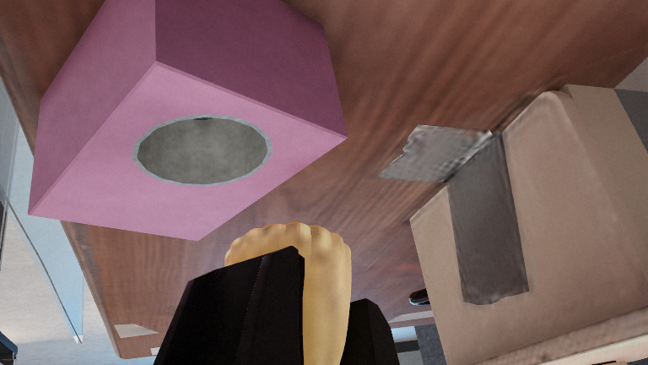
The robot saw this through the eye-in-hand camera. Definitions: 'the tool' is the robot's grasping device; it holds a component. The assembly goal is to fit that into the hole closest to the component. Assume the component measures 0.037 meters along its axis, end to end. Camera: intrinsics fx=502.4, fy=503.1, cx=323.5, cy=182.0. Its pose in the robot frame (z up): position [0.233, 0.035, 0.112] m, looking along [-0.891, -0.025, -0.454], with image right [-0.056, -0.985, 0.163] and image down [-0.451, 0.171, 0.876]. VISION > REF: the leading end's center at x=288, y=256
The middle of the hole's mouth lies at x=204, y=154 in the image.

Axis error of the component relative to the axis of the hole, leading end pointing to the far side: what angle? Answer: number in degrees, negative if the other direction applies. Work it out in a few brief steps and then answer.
If it were straight, the component would be seen about 71° from end-on
It's seen about 57° from end-on
Its back end leans 71 - 57 = 14° to the near side, so its leading end points to the far side
Answer: 14
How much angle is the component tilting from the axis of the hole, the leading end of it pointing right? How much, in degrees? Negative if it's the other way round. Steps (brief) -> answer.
Leading end at x=288, y=256
10 mm back along its center line: x=289, y=291
If it were straight, that would be at x=294, y=295
The difference has a component of 5.2 px left
At about 4.15 px/mm, that's 5.2 / 4.15 = 1.3 mm
Its back end leans asin(1.3 / 10) = 7° that way, so its leading end points right
Answer: 7
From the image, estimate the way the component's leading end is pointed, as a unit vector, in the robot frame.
[-0.25, -0.09, -0.96]
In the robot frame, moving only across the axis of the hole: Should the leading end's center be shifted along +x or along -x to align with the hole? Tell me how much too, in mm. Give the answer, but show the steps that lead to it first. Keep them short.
Move right ≈ -18.6 mm, along [-0.15, -0.99, 0.00]
Move to the far side ≈ -8.0 mm, along [-0.99, 0.15, 0.00]
x: -18.6 × -0.15 + -8.0 × -0.99 = 10.7 mm
Answer: 10.7 mm +x
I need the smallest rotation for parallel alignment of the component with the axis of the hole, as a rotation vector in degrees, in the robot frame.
[5, -14, 0]
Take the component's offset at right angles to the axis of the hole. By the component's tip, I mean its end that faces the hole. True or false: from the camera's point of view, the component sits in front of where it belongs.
False
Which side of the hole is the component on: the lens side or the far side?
the far side
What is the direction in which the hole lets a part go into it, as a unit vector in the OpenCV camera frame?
[-0.16, -0.88, 0.45]
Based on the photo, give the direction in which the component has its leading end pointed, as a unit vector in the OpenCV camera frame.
[-0.06, -0.75, 0.66]
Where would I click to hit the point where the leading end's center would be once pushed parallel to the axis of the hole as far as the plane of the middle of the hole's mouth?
x=275, y=163
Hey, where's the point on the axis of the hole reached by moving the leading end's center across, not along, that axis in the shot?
x=210, y=254
